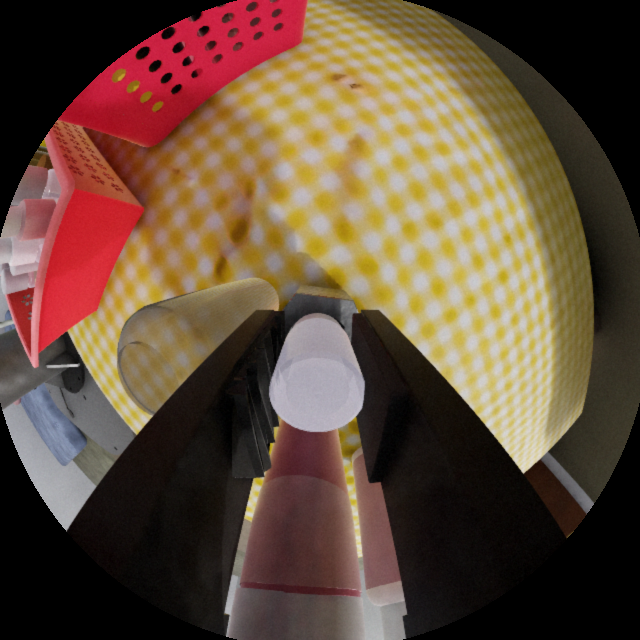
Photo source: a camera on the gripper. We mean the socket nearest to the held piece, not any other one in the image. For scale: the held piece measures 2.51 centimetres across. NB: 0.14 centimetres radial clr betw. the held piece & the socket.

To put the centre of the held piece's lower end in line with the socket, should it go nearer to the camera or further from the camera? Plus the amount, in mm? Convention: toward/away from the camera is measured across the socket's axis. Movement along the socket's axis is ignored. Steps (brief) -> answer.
Leading end at (317, 339), socket at (318, 344)
Gap along the axis ≈ 3.0 mm
Pushed straight in, it lands at (317, 337)
Its miss has a component of 6.9 px nearer to the camera
Scale that way ≈ 2.13 px/mm
Offset = 6.9 / 2.13 = 3.2 mm
=> further, 3.2 mm

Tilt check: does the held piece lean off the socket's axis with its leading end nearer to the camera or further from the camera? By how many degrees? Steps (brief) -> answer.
Leading end at (317, 339)
30 mm back along its center line: (317, 371)
If it were straight, that would be at (316, 372)
The difference has a component of 0.7 px nearer to the camera
At about 2.91 px/mm, that's 0.7 / 2.91 = 0.2 mm
Its back end leans asin(0.2 / 30) = 0° that way
=> 0°

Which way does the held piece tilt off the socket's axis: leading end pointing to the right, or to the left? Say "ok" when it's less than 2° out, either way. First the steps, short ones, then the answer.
Leading end at (317, 339)
30 mm back along its center line: (317, 371)
If it were straight, that would be at (316, 372)
The difference has a component of 0.5 px to the right
At about 3.3 px/mm, that's 0.5 / 3.3 = 0.2 mm
Its back end leans asin(0.2 / 30) = 0° that way
=> ok
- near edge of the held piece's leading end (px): (317, 313)
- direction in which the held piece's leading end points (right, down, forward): [-0.01, -0.24, 0.97]
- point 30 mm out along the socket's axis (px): (318, 376)
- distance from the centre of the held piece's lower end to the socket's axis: 3.3 mm
